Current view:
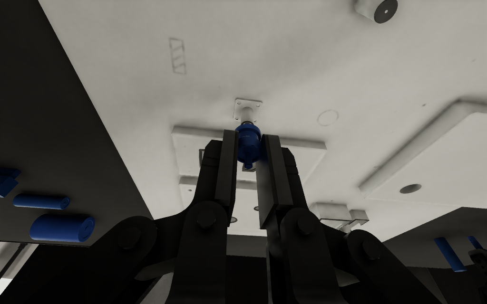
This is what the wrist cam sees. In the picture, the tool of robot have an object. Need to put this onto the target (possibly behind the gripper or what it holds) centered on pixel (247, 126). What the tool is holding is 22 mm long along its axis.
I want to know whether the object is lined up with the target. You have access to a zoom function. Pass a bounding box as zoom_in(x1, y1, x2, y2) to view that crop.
zoom_in(190, 80, 310, 200)
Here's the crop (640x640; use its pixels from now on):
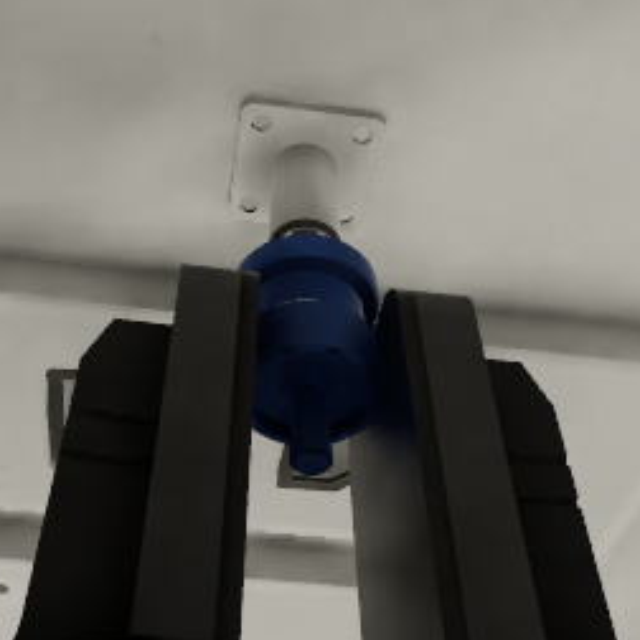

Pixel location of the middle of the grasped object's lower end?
[304, 288]

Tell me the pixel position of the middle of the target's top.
[305, 250]

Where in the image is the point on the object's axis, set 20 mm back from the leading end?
[307, 442]

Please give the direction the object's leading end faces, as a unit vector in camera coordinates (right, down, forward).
[0.00, -0.72, 0.69]

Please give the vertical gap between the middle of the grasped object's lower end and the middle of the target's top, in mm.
15 mm

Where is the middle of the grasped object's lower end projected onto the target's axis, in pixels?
[306, 340]

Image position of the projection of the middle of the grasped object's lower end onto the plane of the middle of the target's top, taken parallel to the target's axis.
[303, 199]

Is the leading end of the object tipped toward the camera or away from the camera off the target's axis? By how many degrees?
Away, 1°

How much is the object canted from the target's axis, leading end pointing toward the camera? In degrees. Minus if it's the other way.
-1

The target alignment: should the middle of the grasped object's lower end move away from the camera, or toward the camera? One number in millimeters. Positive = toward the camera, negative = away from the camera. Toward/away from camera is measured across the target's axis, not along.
-7
